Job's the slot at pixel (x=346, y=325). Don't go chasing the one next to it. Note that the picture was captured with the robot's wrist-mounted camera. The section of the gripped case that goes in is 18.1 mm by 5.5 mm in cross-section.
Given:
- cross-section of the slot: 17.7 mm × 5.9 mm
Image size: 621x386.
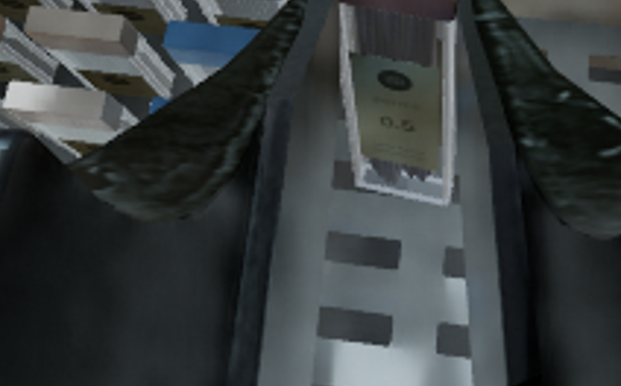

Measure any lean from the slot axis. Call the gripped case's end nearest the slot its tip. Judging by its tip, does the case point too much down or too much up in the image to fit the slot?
down

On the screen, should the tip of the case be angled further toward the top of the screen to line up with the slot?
Yes

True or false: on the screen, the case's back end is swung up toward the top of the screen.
True

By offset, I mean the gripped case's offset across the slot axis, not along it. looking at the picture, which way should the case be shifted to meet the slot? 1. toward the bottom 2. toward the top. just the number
1

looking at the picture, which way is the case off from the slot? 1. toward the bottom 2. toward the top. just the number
2

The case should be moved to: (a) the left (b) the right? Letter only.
a

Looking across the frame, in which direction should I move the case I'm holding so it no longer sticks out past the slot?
To the left.

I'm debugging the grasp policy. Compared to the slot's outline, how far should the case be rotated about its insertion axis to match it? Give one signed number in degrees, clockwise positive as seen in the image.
-6°

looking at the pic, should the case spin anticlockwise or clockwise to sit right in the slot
anticlockwise
